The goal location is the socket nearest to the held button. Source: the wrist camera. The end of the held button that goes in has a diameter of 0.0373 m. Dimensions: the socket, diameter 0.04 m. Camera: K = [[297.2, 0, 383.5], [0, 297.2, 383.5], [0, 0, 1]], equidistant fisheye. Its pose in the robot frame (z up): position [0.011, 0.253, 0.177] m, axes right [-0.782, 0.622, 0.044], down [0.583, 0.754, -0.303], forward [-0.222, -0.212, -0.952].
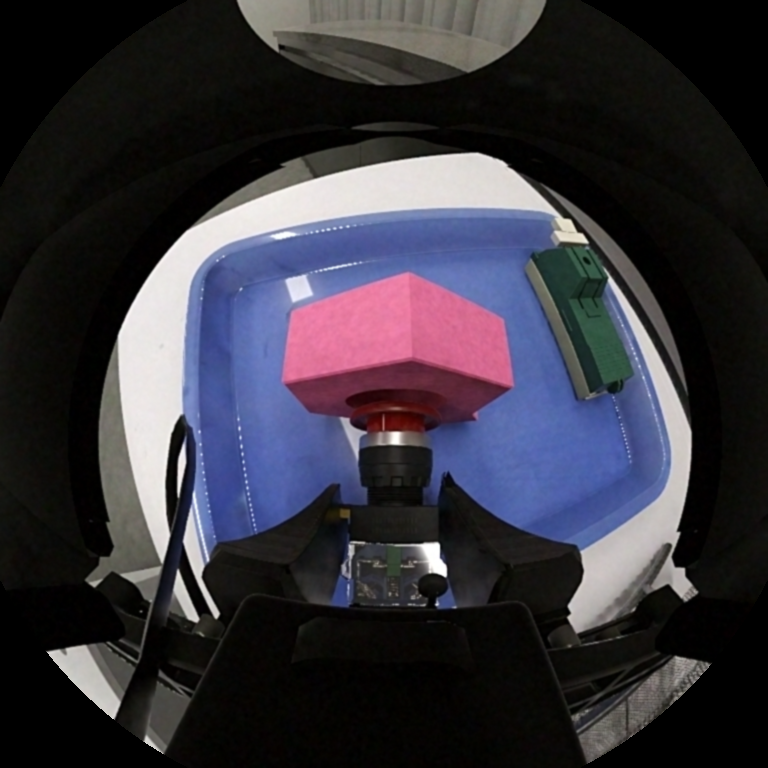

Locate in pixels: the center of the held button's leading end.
(395, 409)

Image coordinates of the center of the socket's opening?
(396, 403)

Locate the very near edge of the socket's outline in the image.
(396, 388)

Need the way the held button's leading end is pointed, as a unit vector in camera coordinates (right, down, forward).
[0.02, -0.92, 0.39]

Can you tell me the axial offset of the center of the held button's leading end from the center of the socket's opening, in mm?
1.5 mm

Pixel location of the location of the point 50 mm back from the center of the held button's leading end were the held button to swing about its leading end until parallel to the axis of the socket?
(395, 533)

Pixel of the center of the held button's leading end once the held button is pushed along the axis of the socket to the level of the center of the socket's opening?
(395, 406)

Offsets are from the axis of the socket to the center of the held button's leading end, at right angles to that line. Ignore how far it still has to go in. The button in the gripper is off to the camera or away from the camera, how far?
Away from the camera, 5.0 mm.

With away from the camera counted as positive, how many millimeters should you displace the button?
-5.0 mm

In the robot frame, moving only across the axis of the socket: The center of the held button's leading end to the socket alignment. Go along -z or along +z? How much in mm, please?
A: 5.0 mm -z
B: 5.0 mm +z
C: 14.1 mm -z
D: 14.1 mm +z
B

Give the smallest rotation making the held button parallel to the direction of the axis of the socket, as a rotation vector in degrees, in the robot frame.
[-4, 3, 1]

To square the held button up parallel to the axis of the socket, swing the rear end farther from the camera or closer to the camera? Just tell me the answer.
farther

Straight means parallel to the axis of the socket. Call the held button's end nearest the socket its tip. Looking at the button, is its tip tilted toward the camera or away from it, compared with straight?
away
